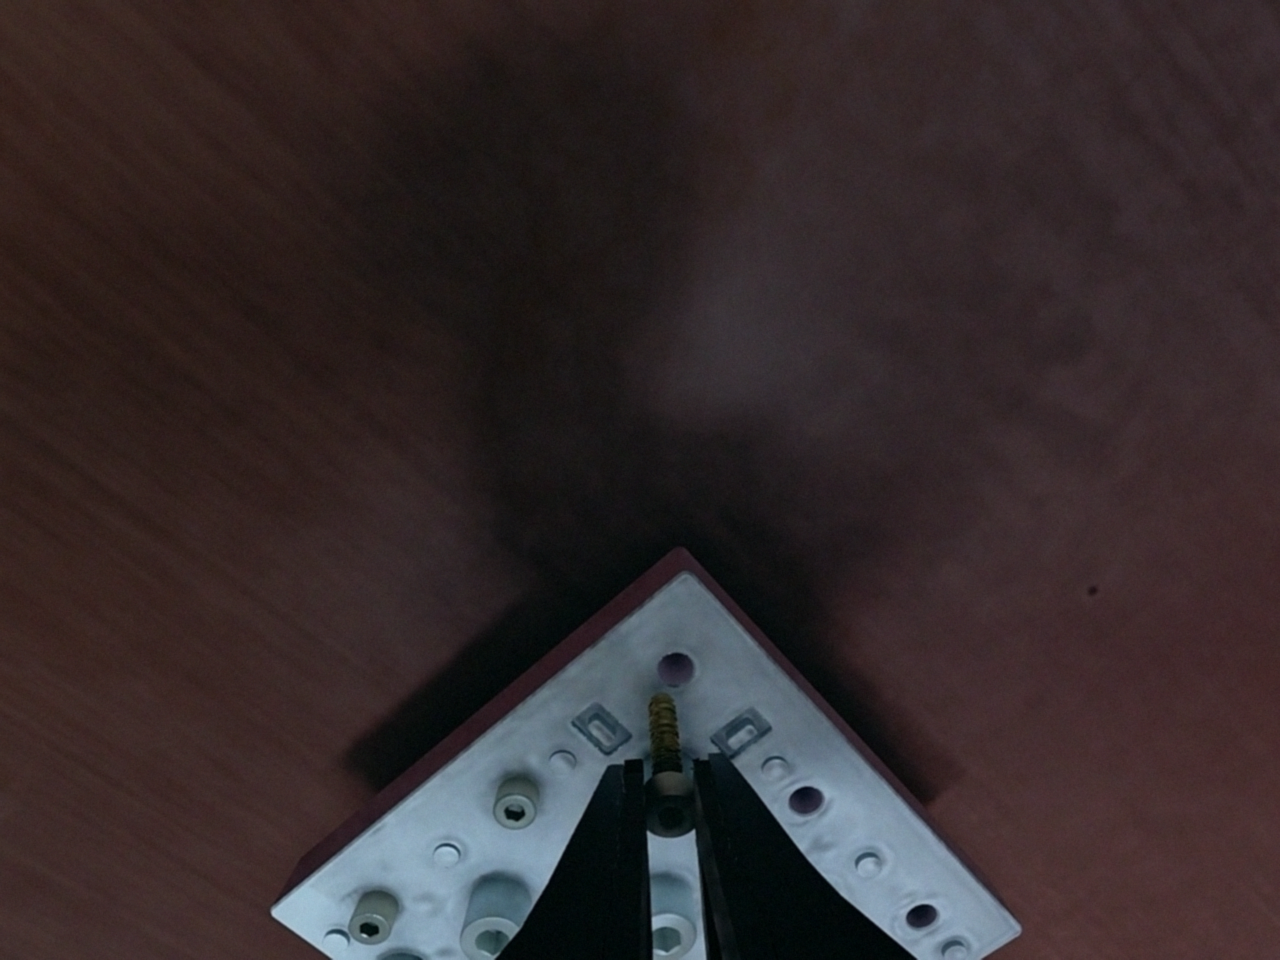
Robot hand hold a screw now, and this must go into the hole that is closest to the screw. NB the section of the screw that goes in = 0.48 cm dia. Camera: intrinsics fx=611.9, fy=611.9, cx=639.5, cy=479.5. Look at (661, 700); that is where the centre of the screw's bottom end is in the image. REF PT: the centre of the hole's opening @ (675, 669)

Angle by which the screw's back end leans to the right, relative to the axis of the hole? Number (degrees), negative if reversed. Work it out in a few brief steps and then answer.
Leading end at (661, 700)
20 mm back along its center line: (668, 791)
If it were straight, that would be at (670, 783)
The difference has a component of 2.6 px to the left
At about 6.77 px/mm, that's 2.6 / 6.77 = 0.4 mm
Its back end leans asin(0.4 / 20) = 1° that way, so its leading end points to the right
Answer: -1
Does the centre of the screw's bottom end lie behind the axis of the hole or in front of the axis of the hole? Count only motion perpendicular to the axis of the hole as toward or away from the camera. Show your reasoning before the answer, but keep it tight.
Leading end at (661, 700), hole at (675, 669)
Gap along the axis ≈ 1.9 mm
Pushed straight in, it lands at (660, 693)
Its miss has a component of 21.7 px away from the viewer
Scale that way ≈ 4.83 px/mm
Offset = 21.7 / 4.83 = 4.5 mm
Answer: Behind
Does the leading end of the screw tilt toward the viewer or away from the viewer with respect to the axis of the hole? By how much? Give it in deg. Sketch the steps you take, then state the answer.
If it were straight, the screw would be seen about 35° from end-on
It's seen about 39° from end-on
Its back end leans 39 - 35 = 4° away from the viewer, so its leading end points toward the viewer
Answer: Toward, 4°
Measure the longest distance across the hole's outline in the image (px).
36 px
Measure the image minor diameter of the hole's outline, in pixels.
32 px
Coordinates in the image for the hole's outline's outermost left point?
(657, 672)
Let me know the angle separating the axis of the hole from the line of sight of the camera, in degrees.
33°
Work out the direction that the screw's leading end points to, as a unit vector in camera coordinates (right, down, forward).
[-0.02, -0.33, 0.94]
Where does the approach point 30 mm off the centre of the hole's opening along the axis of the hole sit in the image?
(696, 797)
